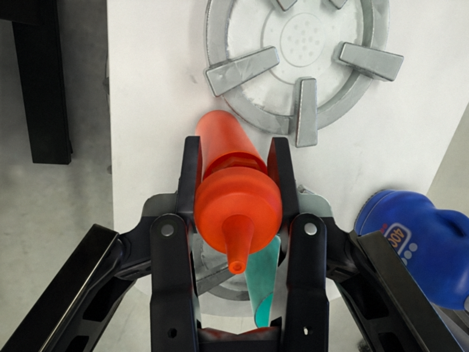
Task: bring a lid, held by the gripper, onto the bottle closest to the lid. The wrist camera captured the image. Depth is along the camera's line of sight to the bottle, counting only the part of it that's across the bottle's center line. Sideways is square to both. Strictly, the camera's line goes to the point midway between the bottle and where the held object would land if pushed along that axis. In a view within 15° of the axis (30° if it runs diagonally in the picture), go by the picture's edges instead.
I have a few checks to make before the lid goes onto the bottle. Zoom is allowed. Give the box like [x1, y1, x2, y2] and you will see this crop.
[120, 130, 330, 340]
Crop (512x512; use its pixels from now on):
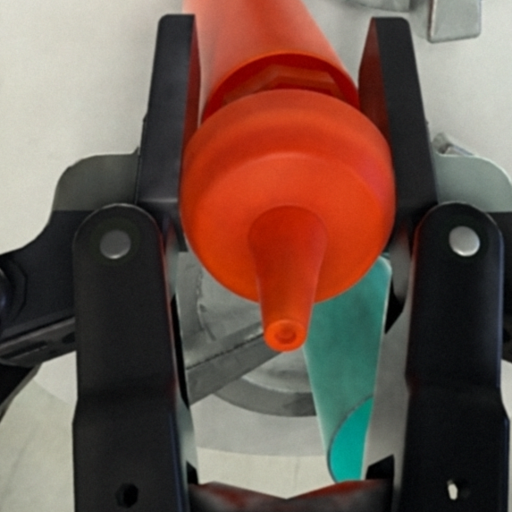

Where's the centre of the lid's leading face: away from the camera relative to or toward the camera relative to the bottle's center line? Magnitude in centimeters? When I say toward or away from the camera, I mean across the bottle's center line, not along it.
toward, 0.58 cm

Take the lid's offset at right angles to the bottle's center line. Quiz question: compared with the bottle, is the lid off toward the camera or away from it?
Toward it

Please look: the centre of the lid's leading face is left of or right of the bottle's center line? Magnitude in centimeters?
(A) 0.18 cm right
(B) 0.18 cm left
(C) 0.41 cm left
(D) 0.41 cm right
C

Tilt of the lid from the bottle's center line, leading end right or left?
right

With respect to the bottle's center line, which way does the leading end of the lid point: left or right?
right
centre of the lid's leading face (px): (287, 187)
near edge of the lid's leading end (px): (243, 95)
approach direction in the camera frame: [-0.21, -0.40, 0.89]
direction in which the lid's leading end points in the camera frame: [-0.02, -0.42, 0.91]
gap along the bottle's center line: 2.24 cm
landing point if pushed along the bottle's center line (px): (261, 129)
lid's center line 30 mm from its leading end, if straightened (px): (340, 310)
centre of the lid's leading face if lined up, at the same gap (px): (322, 203)
